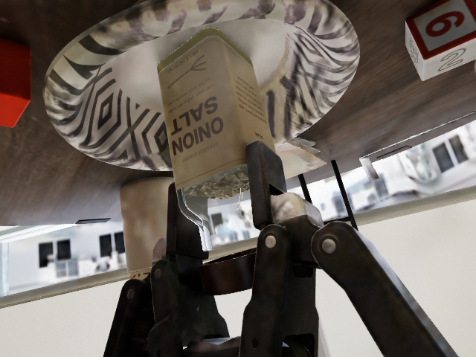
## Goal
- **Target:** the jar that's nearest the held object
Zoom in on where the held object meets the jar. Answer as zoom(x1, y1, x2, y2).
zoom(180, 190, 330, 340)
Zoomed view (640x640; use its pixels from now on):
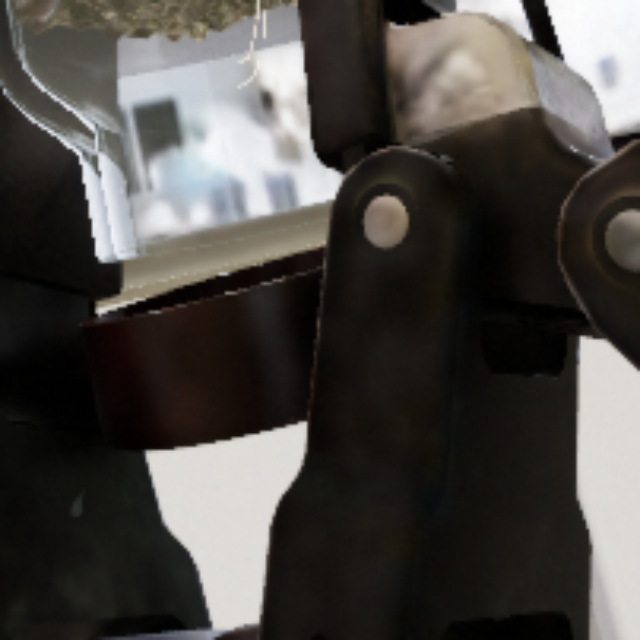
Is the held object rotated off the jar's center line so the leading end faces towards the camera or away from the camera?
towards
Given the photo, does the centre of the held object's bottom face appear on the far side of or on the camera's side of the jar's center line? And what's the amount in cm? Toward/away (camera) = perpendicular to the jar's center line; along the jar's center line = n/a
Can't tell exactly from this view: somewhere between 0.90 cm to the camera's side and 1.90 cm to the far side. A closer look or another angle would help.
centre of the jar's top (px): [271, 224]
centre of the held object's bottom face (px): [279, 267]
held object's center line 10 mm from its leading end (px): [304, 361]
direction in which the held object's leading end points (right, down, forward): [-0.26, -0.94, 0.20]
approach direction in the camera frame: [-0.21, -0.94, 0.27]
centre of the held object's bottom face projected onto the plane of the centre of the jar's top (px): [269, 224]
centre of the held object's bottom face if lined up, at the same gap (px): [280, 267]
